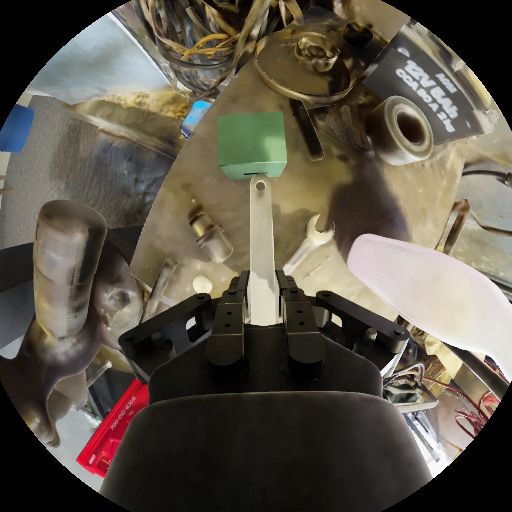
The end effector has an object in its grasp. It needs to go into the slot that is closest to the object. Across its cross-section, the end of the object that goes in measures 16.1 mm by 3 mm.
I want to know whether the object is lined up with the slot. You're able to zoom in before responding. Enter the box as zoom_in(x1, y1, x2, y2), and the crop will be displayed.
zoom_in(190, 160, 290, 260)
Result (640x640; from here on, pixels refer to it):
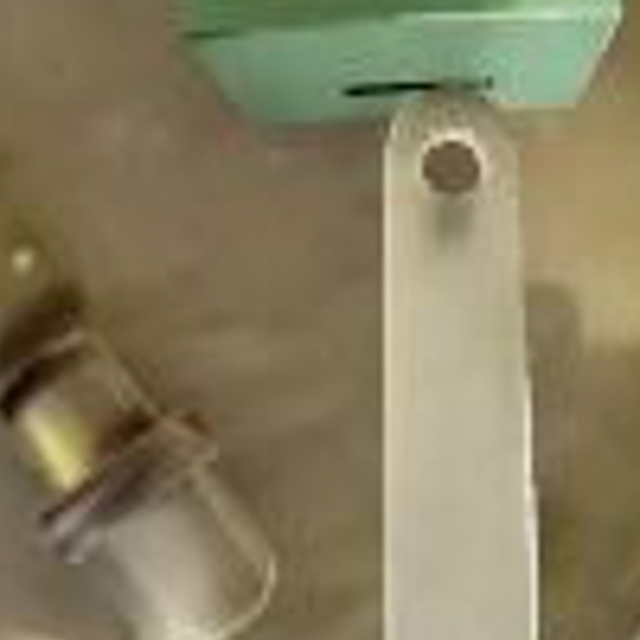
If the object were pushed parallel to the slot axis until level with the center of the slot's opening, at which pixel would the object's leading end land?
(448, 77)
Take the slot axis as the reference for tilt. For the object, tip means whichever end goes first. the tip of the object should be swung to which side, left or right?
left
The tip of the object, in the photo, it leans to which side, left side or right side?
right
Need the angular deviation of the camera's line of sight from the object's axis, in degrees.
77.1
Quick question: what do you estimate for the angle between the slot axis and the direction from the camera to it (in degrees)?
77.1
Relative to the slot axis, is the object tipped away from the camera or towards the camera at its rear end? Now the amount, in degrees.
0.0°
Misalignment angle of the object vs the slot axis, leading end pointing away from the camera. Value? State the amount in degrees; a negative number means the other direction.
0.0
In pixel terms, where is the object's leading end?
(448, 86)
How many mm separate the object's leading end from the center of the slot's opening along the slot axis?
1 mm
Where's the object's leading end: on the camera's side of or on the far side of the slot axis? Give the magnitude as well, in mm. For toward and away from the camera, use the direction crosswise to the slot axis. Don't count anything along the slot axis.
Can't tell exactly from this view: probably between 9 mm to the camera's side and 6 mm to the far side. I'd look again from closer, or from another side.
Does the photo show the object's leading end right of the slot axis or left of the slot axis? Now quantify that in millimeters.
4 mm right
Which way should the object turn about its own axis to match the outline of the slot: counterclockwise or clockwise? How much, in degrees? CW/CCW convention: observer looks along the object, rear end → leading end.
1.1° counterclockwise
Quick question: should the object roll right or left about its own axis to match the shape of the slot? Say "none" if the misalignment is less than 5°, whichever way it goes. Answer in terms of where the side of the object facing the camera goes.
none
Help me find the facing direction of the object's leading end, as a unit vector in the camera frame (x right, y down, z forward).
[-0.03, -0.98, -0.19]
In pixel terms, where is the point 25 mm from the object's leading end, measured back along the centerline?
(454, 294)
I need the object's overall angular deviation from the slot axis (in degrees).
1.5
